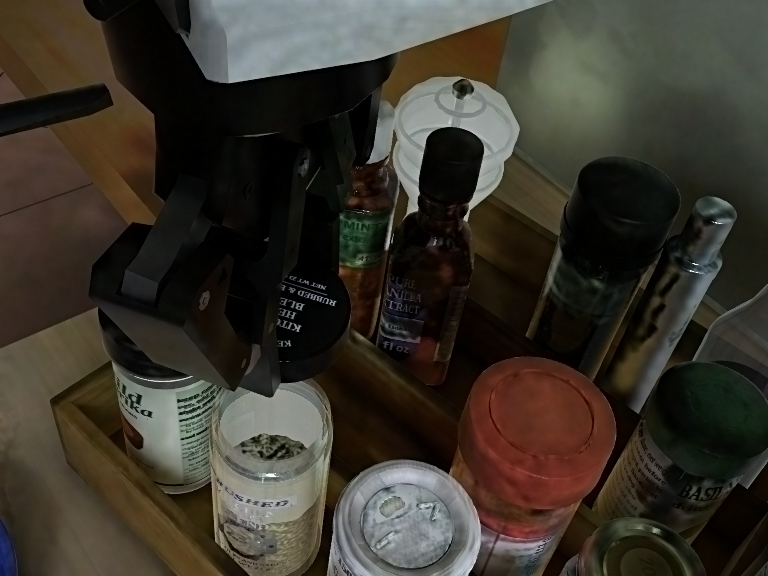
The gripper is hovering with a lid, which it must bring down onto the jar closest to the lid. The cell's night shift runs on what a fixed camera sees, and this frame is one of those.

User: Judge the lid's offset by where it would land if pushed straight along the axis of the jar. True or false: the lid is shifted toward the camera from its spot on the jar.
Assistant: False
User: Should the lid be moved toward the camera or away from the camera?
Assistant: toward the camera
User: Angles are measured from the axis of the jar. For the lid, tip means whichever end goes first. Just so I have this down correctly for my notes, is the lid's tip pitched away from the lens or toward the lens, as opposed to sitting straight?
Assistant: Away
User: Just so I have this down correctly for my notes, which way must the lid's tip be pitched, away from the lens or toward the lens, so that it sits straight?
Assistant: Toward
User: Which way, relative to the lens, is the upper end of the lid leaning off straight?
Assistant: Toward the lens
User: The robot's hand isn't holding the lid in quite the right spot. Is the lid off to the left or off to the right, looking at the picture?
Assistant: It's off to the right.
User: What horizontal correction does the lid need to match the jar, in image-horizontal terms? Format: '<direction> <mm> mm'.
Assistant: left 2.8 mm
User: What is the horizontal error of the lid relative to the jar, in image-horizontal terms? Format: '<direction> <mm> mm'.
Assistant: right 2.8 mm
